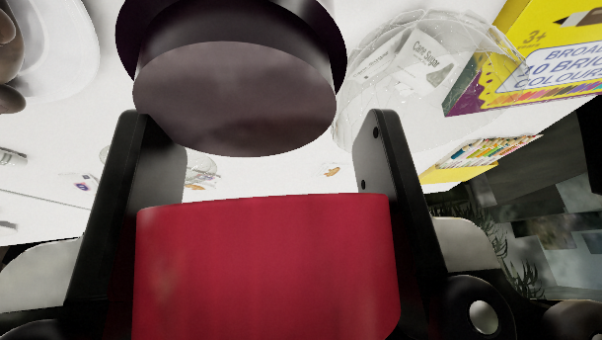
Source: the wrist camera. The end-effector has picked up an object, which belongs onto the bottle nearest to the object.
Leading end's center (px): [272, 204]
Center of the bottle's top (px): [244, 119]
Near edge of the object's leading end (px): [281, 194]
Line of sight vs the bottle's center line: 57°
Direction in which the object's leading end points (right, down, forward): [-0.07, -0.98, 0.19]
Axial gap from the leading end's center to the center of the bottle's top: 18.9 mm
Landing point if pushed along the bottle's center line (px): [268, 131]
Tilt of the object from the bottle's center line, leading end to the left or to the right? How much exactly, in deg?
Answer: 0°
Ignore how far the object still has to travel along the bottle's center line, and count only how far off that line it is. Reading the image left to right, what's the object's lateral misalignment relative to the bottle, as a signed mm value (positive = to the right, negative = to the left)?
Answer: +5.5 mm
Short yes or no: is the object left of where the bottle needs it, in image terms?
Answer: No
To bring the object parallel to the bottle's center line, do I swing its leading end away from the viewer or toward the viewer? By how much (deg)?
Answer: Away, 11°
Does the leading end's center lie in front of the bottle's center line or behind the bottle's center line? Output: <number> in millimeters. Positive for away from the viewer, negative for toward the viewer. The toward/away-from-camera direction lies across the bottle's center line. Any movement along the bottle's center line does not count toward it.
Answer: 5.2
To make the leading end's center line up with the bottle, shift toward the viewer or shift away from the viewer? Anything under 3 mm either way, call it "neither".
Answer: Toward
